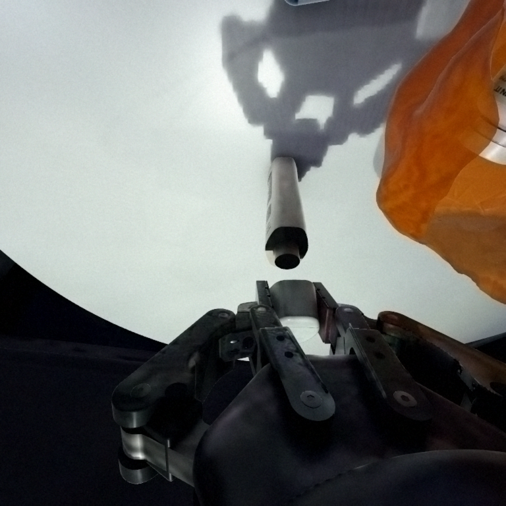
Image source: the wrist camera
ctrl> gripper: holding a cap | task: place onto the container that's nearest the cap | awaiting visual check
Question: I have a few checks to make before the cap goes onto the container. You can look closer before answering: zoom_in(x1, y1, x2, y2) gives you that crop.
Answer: zoom_in(220, 230, 380, 390)
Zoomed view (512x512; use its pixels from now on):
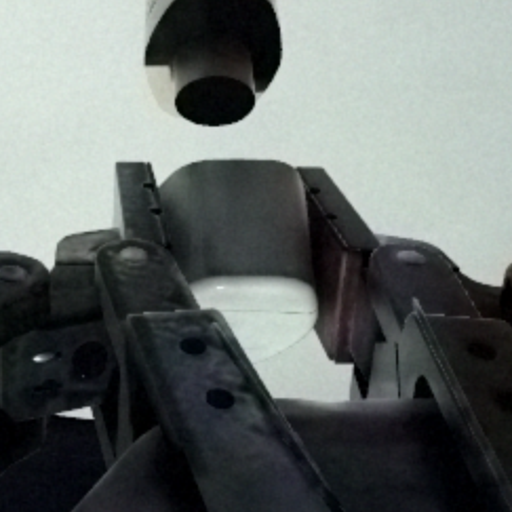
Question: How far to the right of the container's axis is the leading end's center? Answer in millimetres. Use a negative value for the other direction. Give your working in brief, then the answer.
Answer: Leading end at [222, 215], container at [215, 102]
Gap along the axis ≈ 30.6 mm
Pushed straight on, it lands at [214, 95]
Its miss has a component of 0.5 px to the left
Scale that way ≈ 4.51 px/mm
Offset = 0.5 / 4.51 = 0.1 mm
=> -0.1
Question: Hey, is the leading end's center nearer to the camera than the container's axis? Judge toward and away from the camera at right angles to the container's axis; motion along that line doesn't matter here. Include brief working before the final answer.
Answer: Leading end at [222, 215], container at [215, 102]
Gap along the axis ≈ 30.6 mm
Pushed straight on, it lands at [214, 95]
Its miss has a component of 7.3 px nearer to the camera
Scale that way ≈ 2.8 px/mm
Offset = 7.3 / 2.8 = 2.6 mm
=> yes
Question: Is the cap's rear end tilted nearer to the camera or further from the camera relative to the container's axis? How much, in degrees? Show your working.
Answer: If it were straight, the cap would be seen about 59° from end-on
It's seen about 65° from end-on
Its rear end leans 65 - 59 = 6° further from the camera, so its leading end points nearer to the camera
=> further, 6°
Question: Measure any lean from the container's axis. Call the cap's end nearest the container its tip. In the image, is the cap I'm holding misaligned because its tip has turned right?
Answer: No
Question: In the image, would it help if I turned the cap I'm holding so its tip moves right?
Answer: Yes
